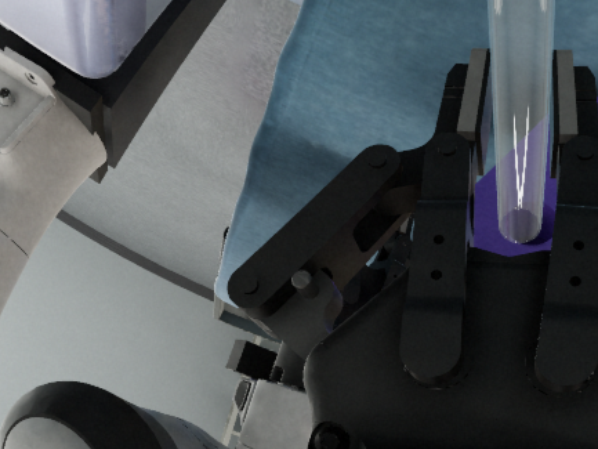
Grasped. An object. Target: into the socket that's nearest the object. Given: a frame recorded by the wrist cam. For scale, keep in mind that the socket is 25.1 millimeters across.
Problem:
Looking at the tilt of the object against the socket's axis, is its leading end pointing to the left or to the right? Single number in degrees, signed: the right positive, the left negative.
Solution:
-1
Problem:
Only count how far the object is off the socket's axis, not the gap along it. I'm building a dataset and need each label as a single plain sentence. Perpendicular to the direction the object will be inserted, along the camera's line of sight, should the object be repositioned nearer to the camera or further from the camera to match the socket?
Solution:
It should be repositioned further from the camera.
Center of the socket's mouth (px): (532, 222)
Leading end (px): (519, 225)
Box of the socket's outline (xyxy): [506, 201, 558, 245]
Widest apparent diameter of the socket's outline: 52 px
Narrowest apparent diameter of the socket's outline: 44 px
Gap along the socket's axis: 6.3 mm
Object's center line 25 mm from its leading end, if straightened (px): (519, 198)
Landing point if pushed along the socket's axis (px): (519, 231)
